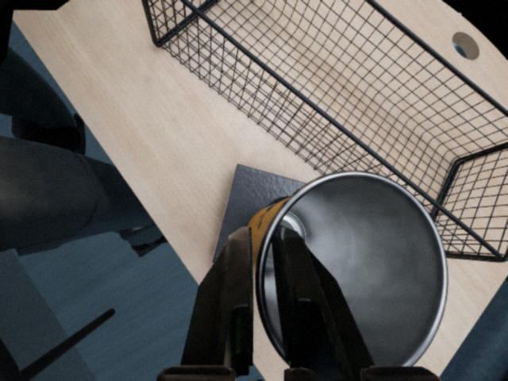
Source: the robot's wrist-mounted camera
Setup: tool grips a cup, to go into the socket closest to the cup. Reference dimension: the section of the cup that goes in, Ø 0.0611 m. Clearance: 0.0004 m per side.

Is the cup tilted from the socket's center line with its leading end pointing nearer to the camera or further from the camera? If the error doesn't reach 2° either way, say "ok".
ok
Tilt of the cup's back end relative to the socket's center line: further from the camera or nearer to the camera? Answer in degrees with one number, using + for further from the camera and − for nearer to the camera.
-1.0
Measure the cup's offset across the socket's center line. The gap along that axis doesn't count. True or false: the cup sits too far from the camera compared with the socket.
False
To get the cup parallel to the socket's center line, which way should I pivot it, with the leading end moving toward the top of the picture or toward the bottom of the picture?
down
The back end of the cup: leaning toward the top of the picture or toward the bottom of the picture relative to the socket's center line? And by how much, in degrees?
down, 8.0°
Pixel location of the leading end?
(276, 239)
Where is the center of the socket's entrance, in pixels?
(290, 229)
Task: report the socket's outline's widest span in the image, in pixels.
69 px
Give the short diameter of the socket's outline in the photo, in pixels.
63 px
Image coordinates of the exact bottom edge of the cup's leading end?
(279, 272)
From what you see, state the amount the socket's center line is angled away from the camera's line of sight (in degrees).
21.1°
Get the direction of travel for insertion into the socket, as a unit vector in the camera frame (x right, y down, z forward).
[-0.20, 0.22, 0.95]
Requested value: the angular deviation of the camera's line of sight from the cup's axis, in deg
18.6°
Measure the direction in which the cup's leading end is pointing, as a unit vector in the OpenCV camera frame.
[-0.20, 0.08, 0.98]
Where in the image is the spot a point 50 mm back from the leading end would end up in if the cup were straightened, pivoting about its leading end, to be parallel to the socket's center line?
(299, 238)
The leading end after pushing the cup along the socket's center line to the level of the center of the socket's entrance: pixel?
(275, 239)
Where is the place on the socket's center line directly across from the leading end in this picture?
(292, 228)
